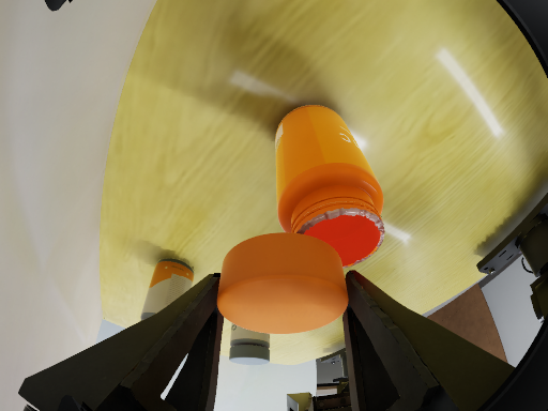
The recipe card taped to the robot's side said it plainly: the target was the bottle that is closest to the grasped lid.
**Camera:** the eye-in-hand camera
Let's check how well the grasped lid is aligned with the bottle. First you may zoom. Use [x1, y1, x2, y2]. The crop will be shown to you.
[160, 60, 480, 380]
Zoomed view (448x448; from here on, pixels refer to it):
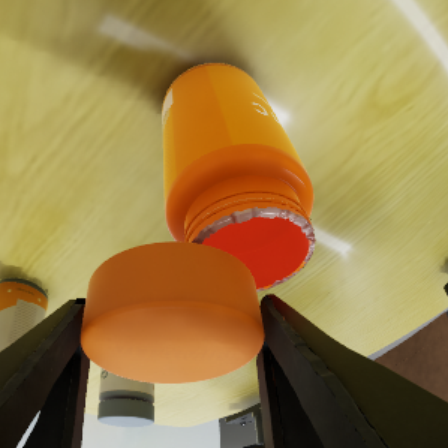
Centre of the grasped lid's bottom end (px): (171, 298)
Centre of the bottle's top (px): (252, 258)
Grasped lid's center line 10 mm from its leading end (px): (172, 327)
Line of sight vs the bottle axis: 53.4 degrees
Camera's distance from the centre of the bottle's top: 10.5 cm
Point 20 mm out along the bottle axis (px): (265, 316)
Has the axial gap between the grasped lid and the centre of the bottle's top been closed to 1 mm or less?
No
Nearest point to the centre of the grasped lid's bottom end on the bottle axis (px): (257, 278)
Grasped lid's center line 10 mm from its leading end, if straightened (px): (172, 327)
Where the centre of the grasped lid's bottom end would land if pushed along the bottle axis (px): (171, 278)
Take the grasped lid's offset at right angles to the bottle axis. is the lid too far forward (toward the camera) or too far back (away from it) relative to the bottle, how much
too far back, 4.9 mm
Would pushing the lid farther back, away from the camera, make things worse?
Yes
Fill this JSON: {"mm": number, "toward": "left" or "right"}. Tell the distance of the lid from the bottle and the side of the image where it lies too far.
{"mm": 25.5, "toward": "left"}
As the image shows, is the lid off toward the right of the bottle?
No
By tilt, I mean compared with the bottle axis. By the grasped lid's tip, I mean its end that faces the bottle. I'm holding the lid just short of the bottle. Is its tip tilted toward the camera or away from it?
Away from the camera.
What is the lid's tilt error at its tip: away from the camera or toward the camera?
The tip is off by 2.6° away from the camera.
